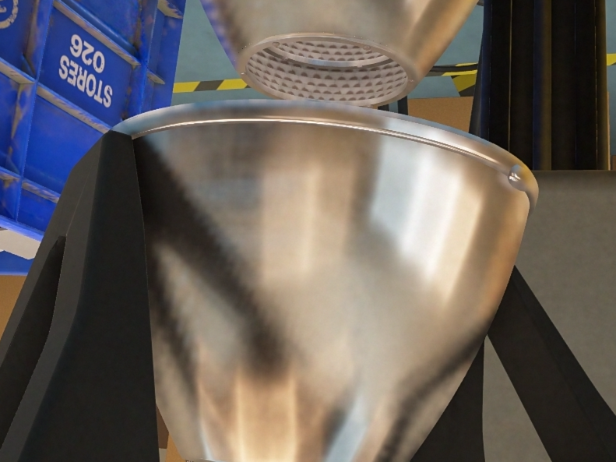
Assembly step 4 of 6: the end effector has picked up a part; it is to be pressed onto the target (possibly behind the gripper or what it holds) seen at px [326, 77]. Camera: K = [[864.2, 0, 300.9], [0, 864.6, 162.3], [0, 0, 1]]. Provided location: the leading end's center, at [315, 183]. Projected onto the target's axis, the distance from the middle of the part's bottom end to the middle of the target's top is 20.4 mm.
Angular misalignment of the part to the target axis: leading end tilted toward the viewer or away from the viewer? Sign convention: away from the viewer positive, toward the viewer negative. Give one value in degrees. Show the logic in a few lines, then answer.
Leading end at [315, 183]
30 mm back along its center line: [297, 368]
If it were straight, that would be at [299, 368]
The difference has a component of 0.2 px toward the viewer
At about 0.48 px/mm, that's 0.2 / 0.48 = 0.4 mm
Its rear end leans asin(0.4 / 30) = 1° that way, so its leading end points away from the viewer
Answer: 1
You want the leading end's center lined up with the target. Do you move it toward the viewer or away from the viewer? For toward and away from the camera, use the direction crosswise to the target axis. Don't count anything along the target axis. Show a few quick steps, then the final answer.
Leading end at [315, 183], target at [326, 77]
Gap along the axis ≈ 20.4 mm
Pushed straight on, it lands at [325, 70]
Its miss has a component of 6.5 px toward the viewer
Scale that way ≈ 2.3 px/mm
Offset = 6.5 / 2.3 = 2.8 mm
Answer: Away
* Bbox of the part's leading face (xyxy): [97, 98, 538, 237]
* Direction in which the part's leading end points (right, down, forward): [0.09, -0.95, 0.31]
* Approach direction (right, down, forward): [0.09, -0.95, 0.30]
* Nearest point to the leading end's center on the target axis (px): [316, 188]
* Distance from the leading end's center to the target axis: 2.9 mm
